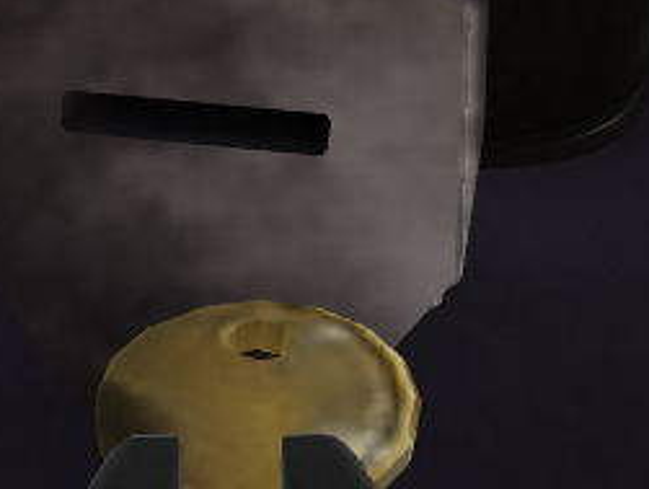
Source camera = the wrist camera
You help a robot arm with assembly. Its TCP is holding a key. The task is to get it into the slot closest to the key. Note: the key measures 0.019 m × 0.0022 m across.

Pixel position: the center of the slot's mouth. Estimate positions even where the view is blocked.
(193, 122)

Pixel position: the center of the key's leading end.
(255, 311)

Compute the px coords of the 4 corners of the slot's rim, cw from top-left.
(58, 89), (331, 114), (330, 157), (60, 131)

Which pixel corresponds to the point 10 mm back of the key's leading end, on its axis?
(252, 416)

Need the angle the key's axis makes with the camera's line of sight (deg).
36

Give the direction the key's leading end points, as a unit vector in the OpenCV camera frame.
[0.05, -0.36, 0.93]

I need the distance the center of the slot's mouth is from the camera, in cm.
16.0 cm

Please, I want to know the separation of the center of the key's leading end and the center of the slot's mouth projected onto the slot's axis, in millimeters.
24.5

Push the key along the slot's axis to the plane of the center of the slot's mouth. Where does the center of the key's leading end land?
(315, 110)

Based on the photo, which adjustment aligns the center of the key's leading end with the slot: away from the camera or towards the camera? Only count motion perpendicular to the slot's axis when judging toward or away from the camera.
away

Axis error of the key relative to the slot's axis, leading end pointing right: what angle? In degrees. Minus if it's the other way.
-9

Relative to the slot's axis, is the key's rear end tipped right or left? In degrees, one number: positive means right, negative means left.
9

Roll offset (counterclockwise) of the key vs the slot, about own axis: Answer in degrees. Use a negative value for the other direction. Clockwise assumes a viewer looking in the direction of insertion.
1
